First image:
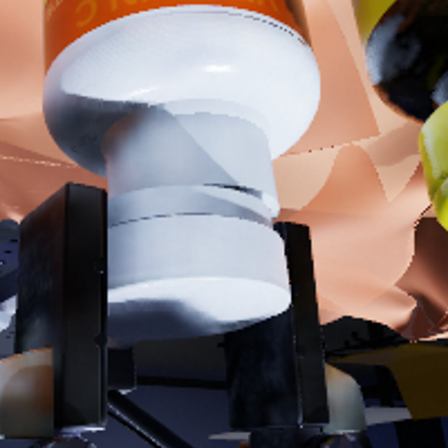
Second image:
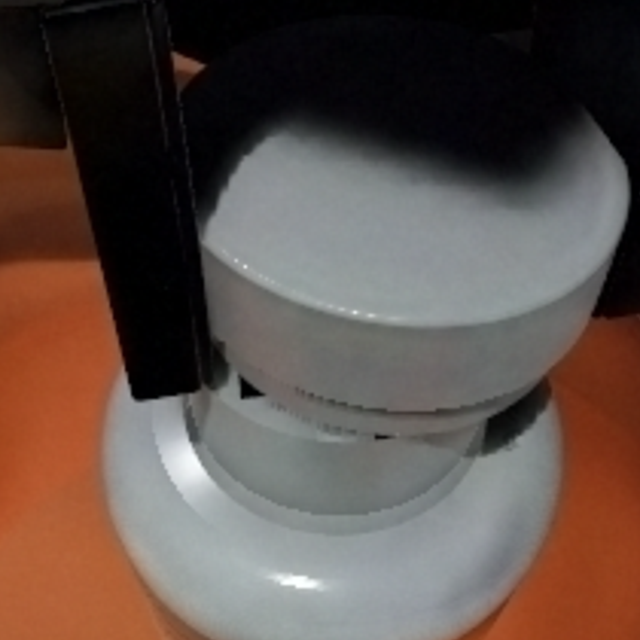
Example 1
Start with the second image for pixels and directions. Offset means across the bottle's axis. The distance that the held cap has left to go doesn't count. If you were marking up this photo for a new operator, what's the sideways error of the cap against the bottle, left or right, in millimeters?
Right, 4.1 mm
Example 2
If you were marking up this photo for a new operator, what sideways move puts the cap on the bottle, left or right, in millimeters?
Left, 4.1 mm
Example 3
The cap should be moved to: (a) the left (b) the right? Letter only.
a
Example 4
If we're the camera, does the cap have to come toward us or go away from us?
toward us
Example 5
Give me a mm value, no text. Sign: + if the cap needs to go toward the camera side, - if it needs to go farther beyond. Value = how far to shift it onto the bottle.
2.2
